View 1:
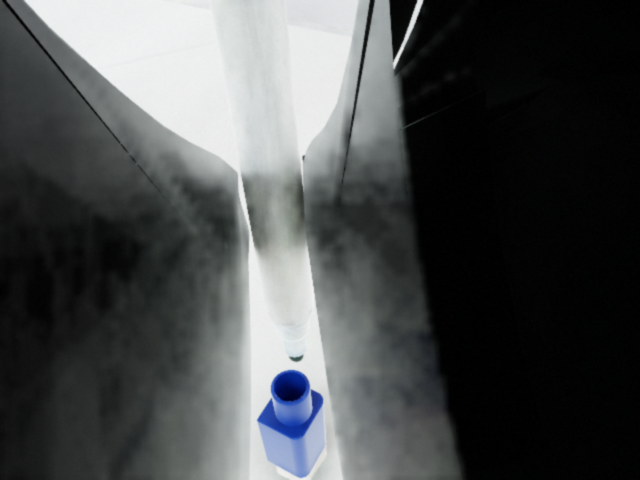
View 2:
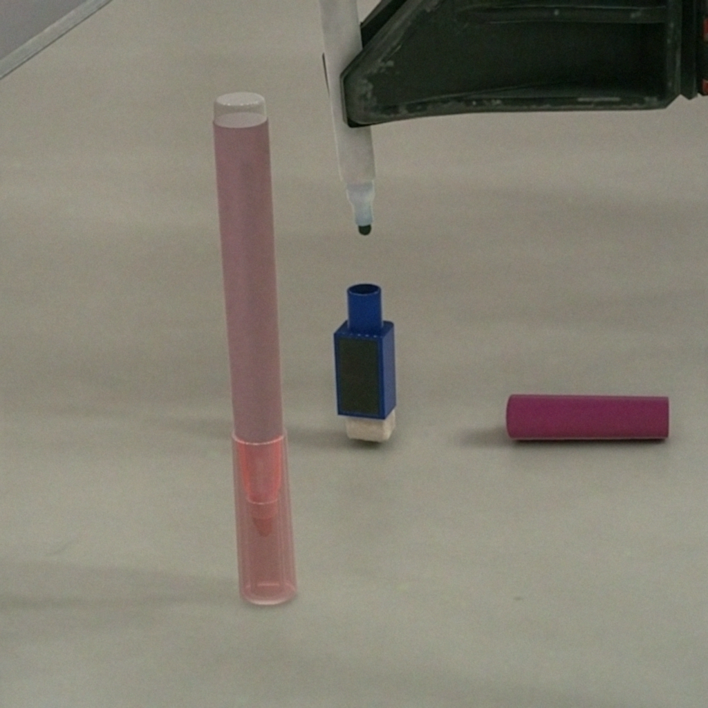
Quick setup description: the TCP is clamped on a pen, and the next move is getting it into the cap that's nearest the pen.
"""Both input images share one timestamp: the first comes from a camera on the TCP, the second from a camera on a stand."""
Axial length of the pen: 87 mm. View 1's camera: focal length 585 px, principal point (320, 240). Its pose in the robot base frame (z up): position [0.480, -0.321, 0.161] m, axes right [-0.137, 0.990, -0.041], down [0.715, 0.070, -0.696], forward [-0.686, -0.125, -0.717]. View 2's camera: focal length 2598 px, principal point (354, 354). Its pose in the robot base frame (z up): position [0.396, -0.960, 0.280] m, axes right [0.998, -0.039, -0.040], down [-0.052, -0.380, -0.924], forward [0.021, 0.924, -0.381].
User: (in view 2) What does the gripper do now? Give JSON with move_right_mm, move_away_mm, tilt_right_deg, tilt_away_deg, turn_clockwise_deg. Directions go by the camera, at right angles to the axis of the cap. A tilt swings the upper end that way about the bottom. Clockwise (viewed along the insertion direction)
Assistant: {"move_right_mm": -1.0, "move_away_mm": -2.7, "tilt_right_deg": 4, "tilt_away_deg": 2, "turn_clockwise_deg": 0}
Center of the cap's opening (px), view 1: (290, 386)
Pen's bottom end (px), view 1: (297, 358)
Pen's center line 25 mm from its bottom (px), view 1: (285, 273)
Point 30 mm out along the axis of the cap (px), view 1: (277, 305)
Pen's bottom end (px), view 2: (365, 235)
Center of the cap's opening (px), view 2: (364, 289)
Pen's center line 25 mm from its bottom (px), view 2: (354, 142)
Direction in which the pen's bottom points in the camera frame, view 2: [0.12, 0.91, 0.41]
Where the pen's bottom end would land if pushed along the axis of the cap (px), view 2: (367, 285)
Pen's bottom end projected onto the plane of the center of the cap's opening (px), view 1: (301, 391)

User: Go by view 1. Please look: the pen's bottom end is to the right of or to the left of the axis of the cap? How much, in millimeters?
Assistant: 2 mm right

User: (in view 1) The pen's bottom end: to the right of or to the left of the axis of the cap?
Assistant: Right
